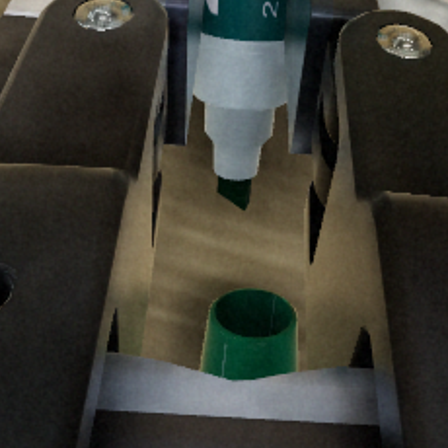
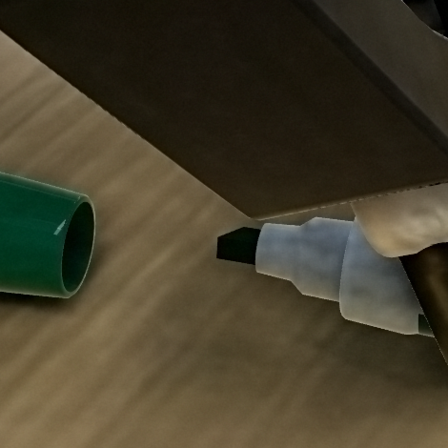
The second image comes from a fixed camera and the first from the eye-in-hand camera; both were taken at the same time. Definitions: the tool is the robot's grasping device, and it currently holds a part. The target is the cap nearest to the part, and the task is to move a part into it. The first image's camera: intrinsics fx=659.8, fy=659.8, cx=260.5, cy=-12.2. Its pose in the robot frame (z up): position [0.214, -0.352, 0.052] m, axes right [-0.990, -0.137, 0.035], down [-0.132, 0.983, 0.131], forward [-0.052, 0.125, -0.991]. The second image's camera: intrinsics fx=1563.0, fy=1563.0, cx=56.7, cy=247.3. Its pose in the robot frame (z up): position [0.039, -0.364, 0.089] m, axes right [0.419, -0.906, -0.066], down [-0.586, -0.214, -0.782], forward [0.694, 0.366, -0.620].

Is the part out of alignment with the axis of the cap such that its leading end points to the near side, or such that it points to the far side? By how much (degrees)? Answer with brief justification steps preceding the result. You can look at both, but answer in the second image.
Leading end at (220, 243)
20 mm back along its center line: (356, 266)
If it were straight, that would be at (356, 268)
The difference has a component of 0.4 px to the near side
At about 0.96 px/mm, that's 0.4 / 0.96 = 0.4 mm
Its tail end leans asin(0.4 / 20) = 1° that way, so its leading end points to the far side
Final answer: Far side, 1°
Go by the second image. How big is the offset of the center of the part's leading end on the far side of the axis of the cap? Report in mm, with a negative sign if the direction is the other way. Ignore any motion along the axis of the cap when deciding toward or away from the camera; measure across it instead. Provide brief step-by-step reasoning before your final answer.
The second image: leading end at (220, 243), cap at (78, 246)
The first image: leading end at (238, 205), cap at (253, 312)
Let g be the gap along the axis, d the offset away from the second image's camera, and s the offset downward in the second image
s ≈ -4.3 mm
In the second image it looks 20.2 mm out along the axis: 0.95 g + 0.3 d = 20.2
In the first image it looks -3.8 mm across the axis (right is positive): -0.81 d + 0.59 s = -3.8
Solving: g = 20.8 mm, d = 1.6 mm
Final answer: 1.6
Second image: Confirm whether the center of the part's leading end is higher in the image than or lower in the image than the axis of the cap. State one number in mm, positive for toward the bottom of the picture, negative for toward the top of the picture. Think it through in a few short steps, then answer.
Leading end at (220, 243), cap at (78, 246)
Gap along the axis ≈ 20.7 mm
Pushed straight in, it lands at (86, 219)
Its miss has a component of 28.6 px toward the top of the picture
Scale that way ≈ 6.72 px/mm
Offset = 28.6 / 6.72 = 4.3 mm
Final answer: -4.3
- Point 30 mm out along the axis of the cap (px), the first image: (265, 148)
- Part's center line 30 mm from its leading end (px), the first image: (252, 30)
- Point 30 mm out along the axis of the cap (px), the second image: (275, 284)
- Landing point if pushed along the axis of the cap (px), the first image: (230, 319)
